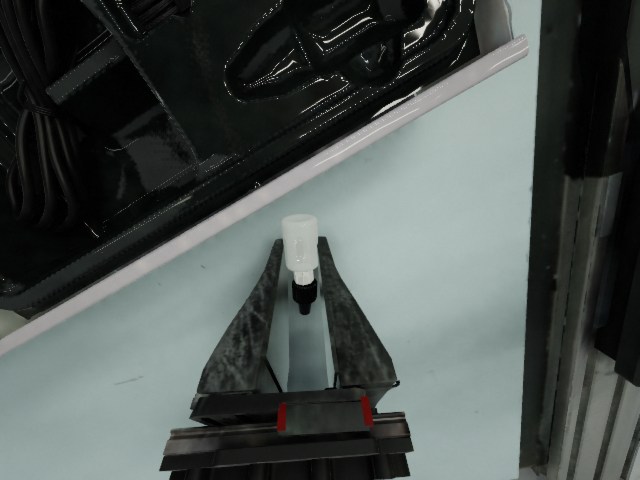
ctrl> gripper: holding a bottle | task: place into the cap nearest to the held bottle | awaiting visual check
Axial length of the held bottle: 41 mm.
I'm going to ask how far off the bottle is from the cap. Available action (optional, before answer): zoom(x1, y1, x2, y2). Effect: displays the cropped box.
zoom(260, 200, 370, 310)
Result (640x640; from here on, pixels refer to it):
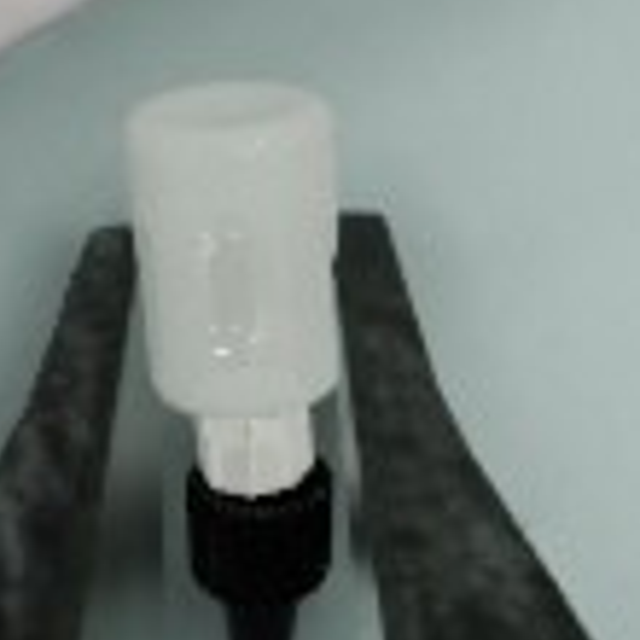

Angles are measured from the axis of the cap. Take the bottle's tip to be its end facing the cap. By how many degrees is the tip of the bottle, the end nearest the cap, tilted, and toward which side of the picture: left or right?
4° to the right

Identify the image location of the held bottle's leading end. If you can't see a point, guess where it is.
(256, 465)

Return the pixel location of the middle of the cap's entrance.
(260, 473)

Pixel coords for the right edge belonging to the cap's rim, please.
(322, 472)

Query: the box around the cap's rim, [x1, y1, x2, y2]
[197, 444, 322, 506]

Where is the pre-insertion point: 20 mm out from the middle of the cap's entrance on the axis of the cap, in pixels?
(259, 304)

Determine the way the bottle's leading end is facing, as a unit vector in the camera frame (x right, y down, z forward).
[0.05, 0.93, 0.37]

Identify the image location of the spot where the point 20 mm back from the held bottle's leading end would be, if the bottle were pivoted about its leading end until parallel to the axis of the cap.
(255, 294)

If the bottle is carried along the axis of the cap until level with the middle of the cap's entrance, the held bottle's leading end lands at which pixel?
(256, 473)
